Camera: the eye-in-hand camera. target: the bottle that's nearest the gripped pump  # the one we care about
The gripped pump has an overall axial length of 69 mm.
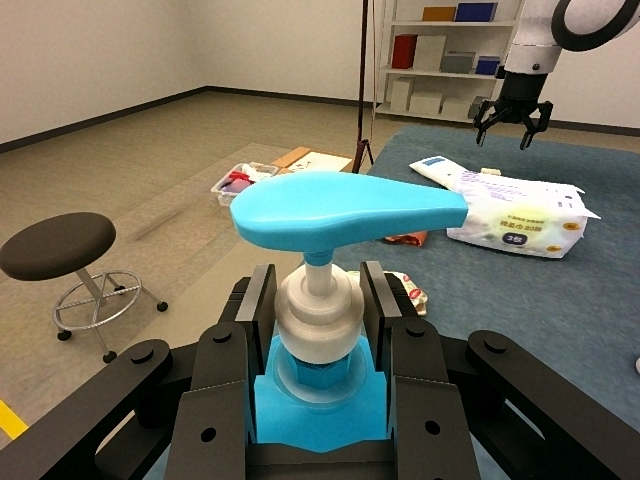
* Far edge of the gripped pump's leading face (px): [318, 288]
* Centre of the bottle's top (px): [319, 339]
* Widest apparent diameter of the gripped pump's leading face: 83 px
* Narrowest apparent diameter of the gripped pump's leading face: 75 px
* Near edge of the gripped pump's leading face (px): [320, 364]
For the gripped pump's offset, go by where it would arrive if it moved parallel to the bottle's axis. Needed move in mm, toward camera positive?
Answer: 2.3 mm
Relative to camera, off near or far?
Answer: Far
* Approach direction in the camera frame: [0.01, 0.79, 0.62]
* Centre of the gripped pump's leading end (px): [319, 322]
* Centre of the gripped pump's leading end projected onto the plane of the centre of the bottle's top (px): [320, 335]
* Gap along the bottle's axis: 9.0 mm
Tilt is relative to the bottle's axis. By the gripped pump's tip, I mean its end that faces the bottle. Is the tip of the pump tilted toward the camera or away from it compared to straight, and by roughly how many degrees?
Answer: Away from the camera, 7°
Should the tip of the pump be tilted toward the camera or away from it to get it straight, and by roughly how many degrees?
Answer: Toward the camera, 7°
